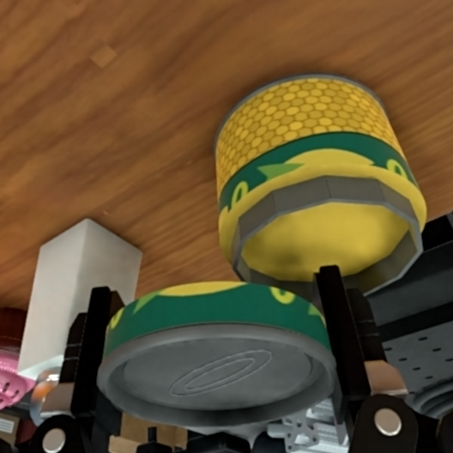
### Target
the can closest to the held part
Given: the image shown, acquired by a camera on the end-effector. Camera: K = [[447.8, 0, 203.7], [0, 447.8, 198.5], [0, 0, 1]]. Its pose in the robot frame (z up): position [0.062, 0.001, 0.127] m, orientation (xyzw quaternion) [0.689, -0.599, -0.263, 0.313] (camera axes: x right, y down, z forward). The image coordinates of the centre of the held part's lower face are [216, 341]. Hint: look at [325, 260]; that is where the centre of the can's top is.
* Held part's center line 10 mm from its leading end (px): [217, 375]
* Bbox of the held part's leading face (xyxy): [106, 281, 325, 382]
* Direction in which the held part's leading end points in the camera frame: [-0.02, -0.73, 0.68]
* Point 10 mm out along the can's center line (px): [332, 289]
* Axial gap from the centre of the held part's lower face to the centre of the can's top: 19.5 mm
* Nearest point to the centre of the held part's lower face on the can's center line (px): [339, 320]
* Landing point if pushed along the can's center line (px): [214, 282]
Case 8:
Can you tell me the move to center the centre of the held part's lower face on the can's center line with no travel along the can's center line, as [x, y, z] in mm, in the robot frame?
[16.7, -31.1, 0.0]
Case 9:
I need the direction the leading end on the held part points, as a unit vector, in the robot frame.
[-0.02, 0.00, -1.00]
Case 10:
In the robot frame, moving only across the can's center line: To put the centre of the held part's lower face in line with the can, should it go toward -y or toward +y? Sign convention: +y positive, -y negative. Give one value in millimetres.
-31.1
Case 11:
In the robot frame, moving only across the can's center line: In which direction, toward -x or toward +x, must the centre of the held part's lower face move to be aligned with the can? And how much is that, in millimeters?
+x, 16.7 mm
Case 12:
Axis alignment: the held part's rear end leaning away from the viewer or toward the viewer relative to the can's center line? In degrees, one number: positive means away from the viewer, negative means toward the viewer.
-1.3
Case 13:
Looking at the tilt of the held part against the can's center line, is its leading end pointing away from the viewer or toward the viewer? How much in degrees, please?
Away, 1.3 degrees
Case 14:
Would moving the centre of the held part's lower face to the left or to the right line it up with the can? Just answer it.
Right
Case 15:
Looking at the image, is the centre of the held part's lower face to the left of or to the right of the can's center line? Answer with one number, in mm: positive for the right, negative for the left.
-34.7
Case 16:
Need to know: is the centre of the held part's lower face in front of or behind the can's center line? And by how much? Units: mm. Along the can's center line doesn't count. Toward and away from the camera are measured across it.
Behind, 6.1 mm
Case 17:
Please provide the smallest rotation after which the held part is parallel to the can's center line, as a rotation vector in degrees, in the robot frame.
[0, -1, 0]
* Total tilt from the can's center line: 1.4 degrees
